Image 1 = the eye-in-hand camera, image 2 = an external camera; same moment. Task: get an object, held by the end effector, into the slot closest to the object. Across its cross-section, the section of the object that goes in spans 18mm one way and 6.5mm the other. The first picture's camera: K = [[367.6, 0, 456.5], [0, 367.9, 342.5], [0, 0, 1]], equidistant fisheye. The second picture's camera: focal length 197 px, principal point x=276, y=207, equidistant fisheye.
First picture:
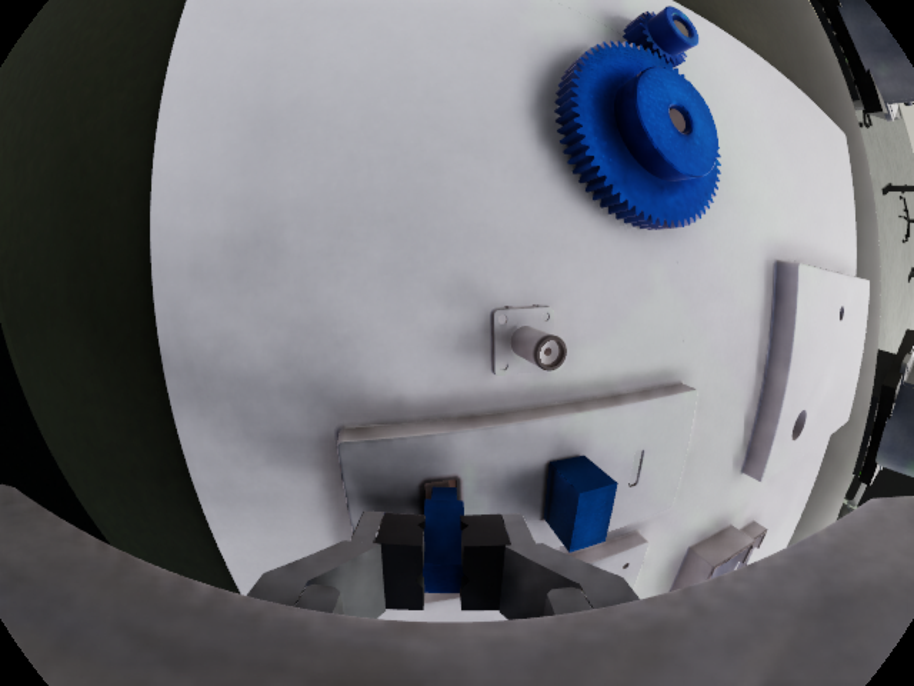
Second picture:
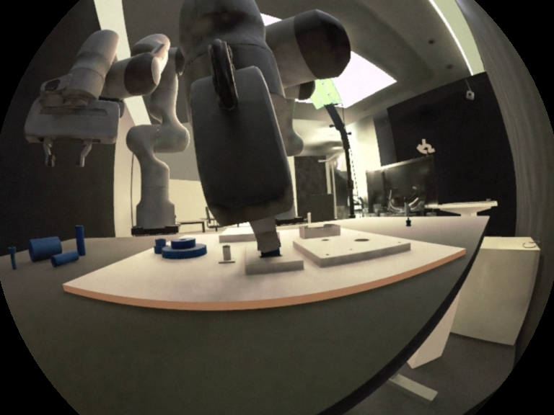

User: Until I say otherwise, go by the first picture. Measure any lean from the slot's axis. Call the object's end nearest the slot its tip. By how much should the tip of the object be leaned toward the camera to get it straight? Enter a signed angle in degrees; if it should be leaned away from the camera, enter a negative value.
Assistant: 6°

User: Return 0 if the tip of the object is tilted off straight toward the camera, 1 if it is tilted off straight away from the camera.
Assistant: 1

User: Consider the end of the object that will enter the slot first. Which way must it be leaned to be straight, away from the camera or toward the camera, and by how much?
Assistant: Toward the camera, 6°

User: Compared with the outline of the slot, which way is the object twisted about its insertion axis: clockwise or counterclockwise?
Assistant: It's twisted clockwise.

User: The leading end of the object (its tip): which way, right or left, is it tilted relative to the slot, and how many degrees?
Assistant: Right, 10°

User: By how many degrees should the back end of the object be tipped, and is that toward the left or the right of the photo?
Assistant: 10°, toward the right.

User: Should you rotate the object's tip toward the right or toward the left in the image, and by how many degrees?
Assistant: Toward the left, 10°
